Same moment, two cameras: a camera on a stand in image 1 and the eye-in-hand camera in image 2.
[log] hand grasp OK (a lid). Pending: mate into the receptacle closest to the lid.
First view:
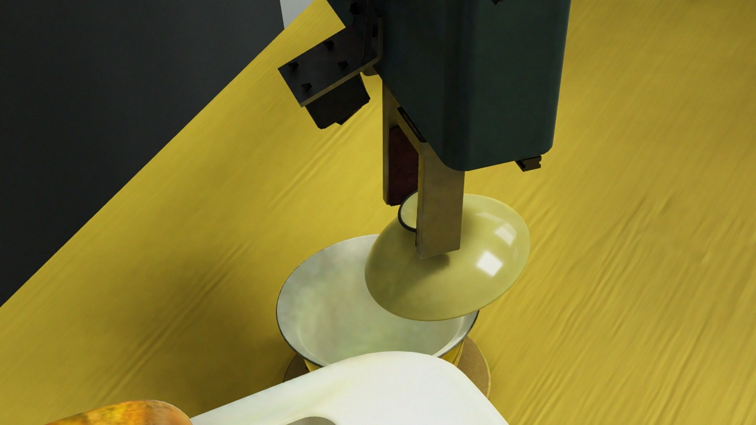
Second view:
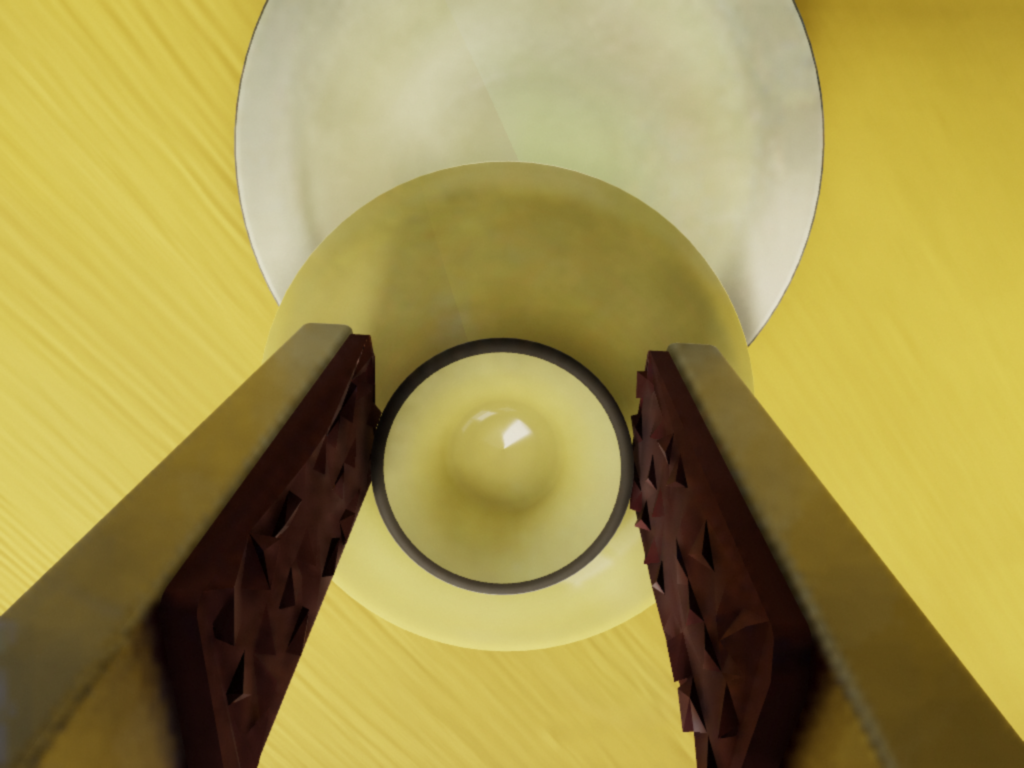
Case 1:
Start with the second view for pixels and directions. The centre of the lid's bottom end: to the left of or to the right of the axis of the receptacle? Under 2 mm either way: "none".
Left
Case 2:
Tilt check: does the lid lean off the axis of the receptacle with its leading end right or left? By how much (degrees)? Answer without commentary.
1° left
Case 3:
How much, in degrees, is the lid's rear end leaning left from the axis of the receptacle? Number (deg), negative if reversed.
-1
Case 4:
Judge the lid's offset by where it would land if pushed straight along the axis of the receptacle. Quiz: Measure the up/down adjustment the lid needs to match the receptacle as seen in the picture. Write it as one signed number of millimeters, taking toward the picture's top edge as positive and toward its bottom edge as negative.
+33 mm
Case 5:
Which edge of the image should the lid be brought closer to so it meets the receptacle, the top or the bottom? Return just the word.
top
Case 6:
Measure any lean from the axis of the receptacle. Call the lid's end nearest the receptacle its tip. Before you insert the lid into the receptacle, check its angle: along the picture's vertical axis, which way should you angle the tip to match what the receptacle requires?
Up
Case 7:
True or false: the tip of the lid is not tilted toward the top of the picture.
True
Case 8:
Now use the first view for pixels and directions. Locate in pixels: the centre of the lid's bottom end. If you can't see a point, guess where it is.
(447, 257)
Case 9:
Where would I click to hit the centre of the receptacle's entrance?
(378, 300)
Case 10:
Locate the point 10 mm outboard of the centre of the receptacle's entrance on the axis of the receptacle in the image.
(375, 283)
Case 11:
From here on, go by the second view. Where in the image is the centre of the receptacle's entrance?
(525, 185)
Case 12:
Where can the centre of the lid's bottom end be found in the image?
(506, 416)
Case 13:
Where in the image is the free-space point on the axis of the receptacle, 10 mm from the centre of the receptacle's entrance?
(525, 188)
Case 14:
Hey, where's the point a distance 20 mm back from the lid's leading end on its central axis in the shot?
(503, 446)
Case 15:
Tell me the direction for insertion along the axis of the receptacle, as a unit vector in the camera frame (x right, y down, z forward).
[0.02, -0.33, 0.95]
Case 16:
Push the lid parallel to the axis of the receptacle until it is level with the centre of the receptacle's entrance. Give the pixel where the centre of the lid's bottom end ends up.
(508, 388)
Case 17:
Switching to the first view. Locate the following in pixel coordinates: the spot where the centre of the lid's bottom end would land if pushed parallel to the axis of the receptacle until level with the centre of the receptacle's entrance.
(448, 279)
